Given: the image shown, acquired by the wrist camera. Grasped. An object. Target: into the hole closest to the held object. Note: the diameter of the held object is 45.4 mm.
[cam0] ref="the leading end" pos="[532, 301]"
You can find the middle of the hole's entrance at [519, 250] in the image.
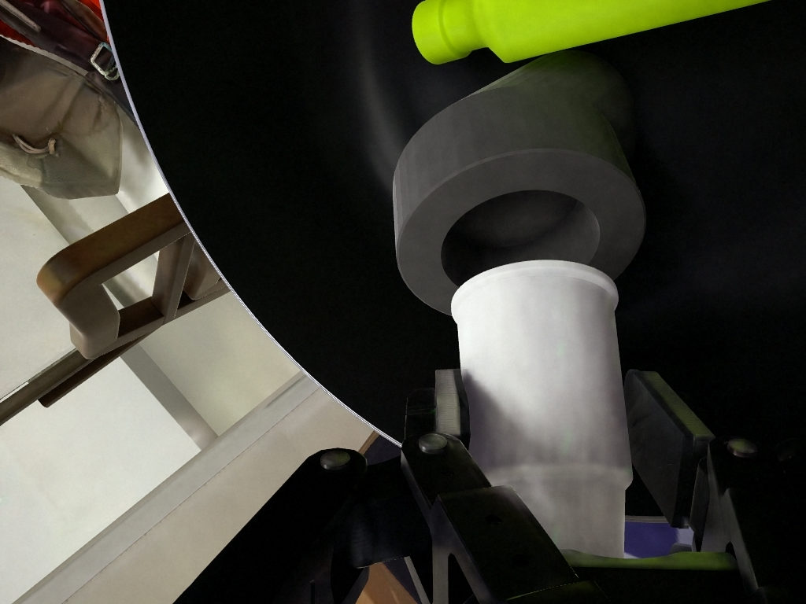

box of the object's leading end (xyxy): [451, 258, 617, 336]
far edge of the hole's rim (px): [530, 297]
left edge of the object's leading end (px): [452, 311]
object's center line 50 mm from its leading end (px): [549, 483]
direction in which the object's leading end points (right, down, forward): [0.01, -0.88, 0.47]
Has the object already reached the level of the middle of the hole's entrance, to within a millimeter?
no
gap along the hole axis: 29 mm
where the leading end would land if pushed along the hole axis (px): [515, 228]
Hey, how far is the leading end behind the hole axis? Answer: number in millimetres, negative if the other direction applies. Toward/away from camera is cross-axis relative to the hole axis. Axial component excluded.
-10
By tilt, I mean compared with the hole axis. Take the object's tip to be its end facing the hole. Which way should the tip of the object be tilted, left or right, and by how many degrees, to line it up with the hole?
Left, 6 degrees
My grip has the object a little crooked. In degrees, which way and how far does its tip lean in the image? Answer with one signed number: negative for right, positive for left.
-6°
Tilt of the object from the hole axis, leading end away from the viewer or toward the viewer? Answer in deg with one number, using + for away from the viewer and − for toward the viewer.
-9
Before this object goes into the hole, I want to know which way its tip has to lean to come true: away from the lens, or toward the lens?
Away from the lens
